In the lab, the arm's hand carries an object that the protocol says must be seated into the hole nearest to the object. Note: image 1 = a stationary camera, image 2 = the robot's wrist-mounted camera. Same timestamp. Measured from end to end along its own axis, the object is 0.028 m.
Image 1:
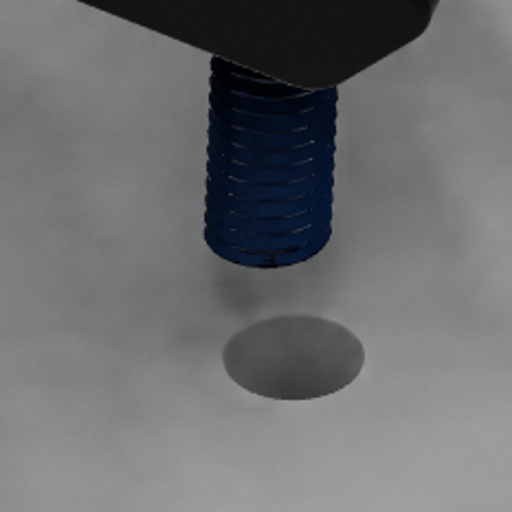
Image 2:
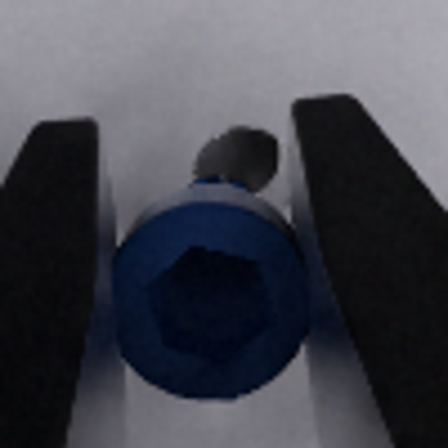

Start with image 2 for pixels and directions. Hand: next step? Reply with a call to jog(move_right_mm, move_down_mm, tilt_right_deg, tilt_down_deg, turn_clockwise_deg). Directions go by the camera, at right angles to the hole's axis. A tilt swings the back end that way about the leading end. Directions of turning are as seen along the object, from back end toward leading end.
jog(2.7, -2.7, 4, 1, 0)
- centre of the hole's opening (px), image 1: (293, 355)
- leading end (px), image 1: (267, 236)
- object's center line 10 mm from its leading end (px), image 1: (272, 104)
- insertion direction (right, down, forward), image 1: [0.02, 0.79, 0.61]
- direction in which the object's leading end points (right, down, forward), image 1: [-0.02, 0.82, 0.57]
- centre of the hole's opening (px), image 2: (244, 177)
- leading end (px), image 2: (217, 223)
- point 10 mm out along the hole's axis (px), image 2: (252, 198)
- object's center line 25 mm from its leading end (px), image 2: (209, 293)
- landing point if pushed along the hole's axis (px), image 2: (213, 207)
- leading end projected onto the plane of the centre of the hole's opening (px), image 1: (268, 323)

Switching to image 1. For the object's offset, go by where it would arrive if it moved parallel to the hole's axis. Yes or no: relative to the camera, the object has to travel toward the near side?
Yes

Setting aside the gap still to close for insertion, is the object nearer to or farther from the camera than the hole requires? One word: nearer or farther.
farther
